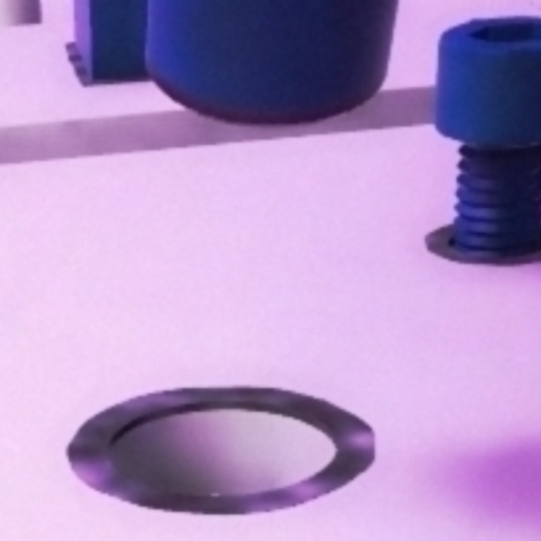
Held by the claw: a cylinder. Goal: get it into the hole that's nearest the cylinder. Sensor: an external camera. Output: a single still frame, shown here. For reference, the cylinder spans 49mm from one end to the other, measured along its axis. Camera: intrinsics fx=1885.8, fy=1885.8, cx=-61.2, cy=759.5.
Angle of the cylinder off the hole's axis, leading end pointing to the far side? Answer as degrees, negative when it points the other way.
15

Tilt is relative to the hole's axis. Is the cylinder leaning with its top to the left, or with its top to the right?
Top to the right

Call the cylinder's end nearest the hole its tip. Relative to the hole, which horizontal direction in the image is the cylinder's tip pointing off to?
Left

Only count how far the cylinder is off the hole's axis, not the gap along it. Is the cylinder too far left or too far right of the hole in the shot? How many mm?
Right, 3 mm
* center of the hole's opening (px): (221,446)
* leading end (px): (265,68)
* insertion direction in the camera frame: [0.08, 0.83, 0.55]
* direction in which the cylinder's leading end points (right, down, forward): [0.03, 0.66, 0.75]
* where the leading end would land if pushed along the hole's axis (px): (259,446)
